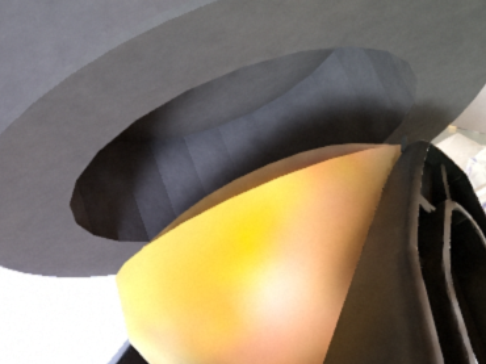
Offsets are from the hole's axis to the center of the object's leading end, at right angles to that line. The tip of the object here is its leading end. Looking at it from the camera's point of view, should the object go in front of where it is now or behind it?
front
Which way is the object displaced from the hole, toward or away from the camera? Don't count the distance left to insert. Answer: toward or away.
away
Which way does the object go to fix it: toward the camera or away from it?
Toward the camera, 9.9 mm.
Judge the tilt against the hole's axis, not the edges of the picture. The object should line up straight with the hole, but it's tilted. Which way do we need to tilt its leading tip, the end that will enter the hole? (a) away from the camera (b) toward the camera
a
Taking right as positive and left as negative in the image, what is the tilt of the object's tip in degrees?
-2°
